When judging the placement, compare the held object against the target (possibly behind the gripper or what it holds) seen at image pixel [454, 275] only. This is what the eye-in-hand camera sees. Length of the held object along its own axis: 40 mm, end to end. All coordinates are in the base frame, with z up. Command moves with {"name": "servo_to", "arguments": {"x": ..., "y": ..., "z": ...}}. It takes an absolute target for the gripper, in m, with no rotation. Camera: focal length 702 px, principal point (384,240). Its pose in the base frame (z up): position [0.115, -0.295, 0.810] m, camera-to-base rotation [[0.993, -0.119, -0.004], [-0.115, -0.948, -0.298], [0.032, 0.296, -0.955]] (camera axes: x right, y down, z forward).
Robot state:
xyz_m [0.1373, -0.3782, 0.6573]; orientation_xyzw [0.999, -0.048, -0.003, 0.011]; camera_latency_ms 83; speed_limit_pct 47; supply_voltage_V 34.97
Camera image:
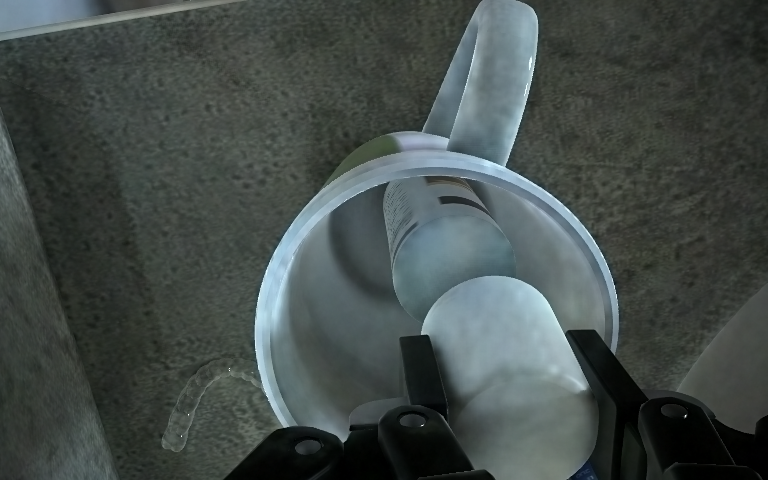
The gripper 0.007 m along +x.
{"name": "servo_to", "arguments": {"x": 0.1443, "y": -0.3782, "z": 0.6573}}
